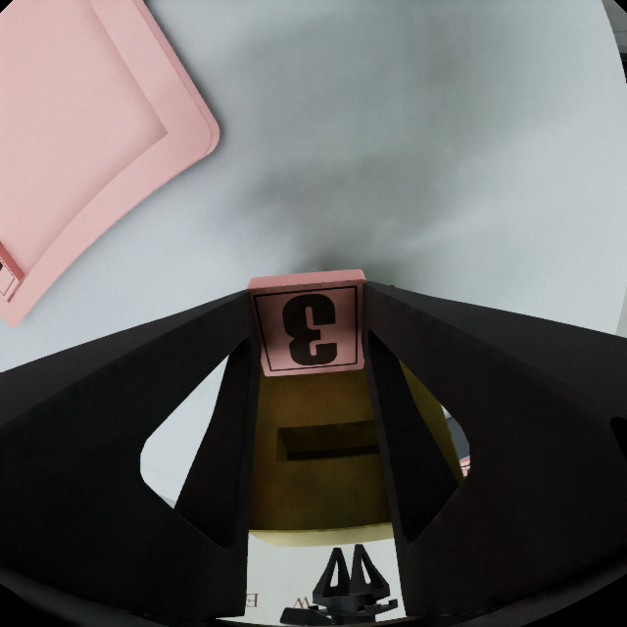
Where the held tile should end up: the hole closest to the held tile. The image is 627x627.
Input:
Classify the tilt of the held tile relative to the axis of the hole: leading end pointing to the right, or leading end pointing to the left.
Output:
Left
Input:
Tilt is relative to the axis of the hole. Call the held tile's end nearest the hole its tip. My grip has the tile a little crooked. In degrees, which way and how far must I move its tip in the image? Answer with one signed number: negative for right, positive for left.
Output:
-2°
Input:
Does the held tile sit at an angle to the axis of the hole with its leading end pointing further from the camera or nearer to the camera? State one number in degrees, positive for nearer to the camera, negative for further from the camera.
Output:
+6
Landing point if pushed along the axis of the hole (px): [316, 381]
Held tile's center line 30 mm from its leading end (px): [305, 278]
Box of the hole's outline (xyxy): [276, 417, 399, 461]
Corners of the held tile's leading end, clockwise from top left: [266, 362], [360, 355], [363, 369], [264, 376]
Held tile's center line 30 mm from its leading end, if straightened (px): [302, 285]
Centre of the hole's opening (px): [336, 440]
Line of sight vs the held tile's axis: 47°
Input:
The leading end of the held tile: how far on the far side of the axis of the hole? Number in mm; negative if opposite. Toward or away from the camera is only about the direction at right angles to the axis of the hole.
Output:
+22.1
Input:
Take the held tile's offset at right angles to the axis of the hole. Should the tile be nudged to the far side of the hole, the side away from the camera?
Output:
No
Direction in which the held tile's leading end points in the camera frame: [0.07, 0.84, 0.54]
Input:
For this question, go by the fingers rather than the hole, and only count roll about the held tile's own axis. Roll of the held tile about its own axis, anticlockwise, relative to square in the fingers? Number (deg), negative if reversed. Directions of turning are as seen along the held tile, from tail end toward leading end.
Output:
+1
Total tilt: 7°
